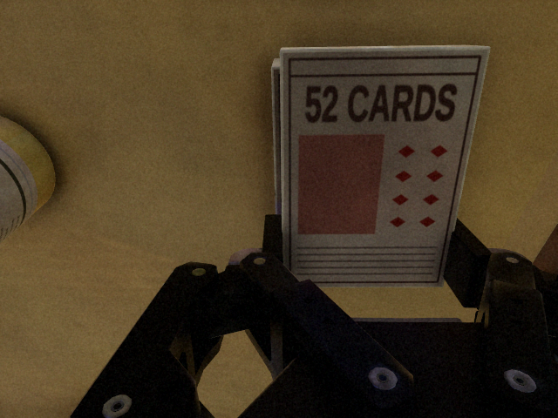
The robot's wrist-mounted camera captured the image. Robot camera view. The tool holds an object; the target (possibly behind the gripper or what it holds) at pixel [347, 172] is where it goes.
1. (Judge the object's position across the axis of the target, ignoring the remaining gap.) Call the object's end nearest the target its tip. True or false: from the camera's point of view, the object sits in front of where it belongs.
True
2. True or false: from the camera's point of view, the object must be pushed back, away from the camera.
True
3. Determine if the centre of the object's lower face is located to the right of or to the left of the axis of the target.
right
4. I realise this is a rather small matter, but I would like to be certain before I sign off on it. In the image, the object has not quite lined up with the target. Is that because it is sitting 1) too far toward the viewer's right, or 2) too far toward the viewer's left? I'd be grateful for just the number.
1
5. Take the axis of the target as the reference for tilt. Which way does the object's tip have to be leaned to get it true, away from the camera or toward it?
Toward
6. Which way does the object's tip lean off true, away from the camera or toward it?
Away
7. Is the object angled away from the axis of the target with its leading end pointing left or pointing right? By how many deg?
left, 4 degrees
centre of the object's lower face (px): (363, 168)
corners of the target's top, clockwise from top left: (269, 65), (445, 63), (408, 255), (276, 253)
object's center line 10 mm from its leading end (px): (368, 176)
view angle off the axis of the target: 27 degrees
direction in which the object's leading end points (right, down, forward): [0.01, -0.41, 0.91]
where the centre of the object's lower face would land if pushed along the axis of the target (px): (358, 155)
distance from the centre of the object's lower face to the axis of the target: 9 mm
